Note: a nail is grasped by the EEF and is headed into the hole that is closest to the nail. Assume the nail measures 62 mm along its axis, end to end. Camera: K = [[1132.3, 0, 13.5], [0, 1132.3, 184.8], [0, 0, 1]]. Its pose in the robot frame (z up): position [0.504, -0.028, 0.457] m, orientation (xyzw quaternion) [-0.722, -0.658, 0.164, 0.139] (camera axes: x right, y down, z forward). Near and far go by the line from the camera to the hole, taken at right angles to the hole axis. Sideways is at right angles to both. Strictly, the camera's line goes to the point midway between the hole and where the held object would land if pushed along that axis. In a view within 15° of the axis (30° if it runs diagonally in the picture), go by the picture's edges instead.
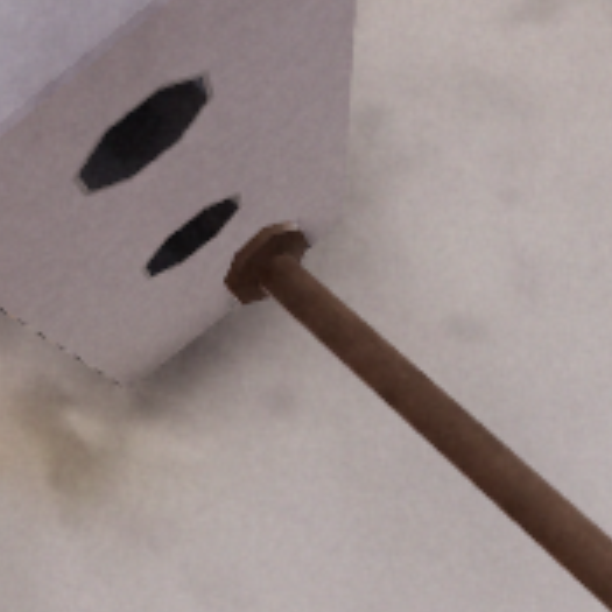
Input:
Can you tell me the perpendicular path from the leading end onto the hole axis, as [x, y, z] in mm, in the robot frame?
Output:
[0.3, -0.5, -0.1]
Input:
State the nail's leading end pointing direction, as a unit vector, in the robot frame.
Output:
[-0.82, -0.48, -0.31]
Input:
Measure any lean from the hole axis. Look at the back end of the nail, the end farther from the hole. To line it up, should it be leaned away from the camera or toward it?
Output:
Away
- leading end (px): [261, 259]
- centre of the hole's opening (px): [144, 136]
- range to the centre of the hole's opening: 8.2 cm
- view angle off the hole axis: 71°
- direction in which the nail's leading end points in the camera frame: [-0.53, -0.56, 0.63]
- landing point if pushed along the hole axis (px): [151, 130]
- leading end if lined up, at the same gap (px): [254, 264]
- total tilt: 18°
